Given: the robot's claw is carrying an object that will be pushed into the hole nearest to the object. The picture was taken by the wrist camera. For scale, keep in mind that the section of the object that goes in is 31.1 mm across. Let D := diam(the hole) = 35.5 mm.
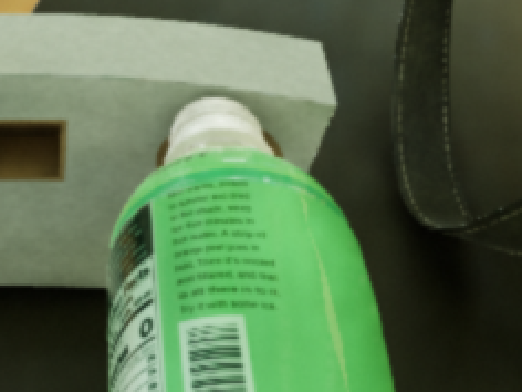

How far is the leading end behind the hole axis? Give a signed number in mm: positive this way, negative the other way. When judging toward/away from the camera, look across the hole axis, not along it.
-17.7

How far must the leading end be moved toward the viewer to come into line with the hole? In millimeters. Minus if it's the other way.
-17.7

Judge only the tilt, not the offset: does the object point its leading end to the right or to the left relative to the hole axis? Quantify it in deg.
1 degree left

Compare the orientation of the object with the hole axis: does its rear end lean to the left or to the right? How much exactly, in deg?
1 degree right

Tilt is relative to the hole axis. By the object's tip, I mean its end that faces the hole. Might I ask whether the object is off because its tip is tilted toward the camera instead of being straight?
No

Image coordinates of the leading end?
(214, 128)

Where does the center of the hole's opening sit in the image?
(219, 162)

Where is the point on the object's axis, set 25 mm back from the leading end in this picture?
(221, 175)

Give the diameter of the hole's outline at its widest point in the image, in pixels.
110

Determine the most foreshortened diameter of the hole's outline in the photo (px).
73

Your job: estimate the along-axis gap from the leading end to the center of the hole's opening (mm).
1.8

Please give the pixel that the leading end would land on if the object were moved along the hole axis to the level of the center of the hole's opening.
(214, 124)

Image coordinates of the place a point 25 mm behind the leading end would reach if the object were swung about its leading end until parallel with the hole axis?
(219, 181)
